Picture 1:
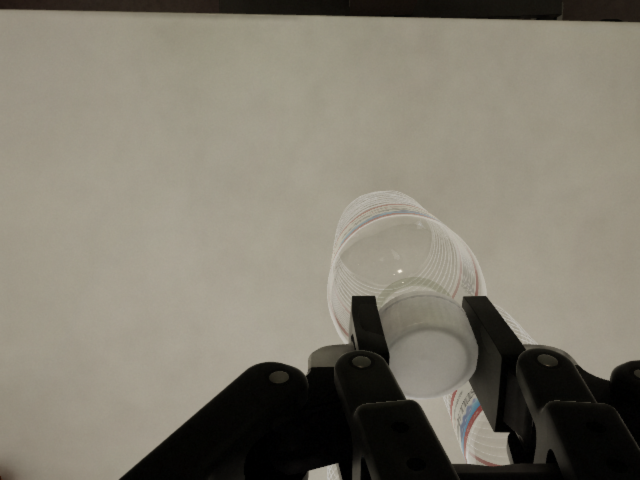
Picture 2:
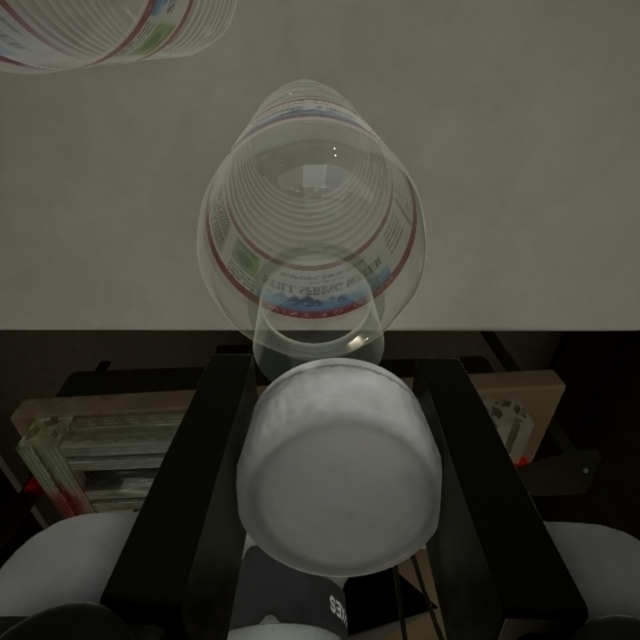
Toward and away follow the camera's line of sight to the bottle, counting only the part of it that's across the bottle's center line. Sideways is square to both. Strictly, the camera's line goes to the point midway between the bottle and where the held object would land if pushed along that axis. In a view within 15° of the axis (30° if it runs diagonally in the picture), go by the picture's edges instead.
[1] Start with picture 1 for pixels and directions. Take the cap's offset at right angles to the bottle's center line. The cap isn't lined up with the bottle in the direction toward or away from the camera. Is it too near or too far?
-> Too near

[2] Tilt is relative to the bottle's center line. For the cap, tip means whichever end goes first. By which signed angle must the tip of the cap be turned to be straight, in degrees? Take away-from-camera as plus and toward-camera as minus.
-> +17°

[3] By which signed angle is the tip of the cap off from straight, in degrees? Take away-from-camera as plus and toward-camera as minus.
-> -17°
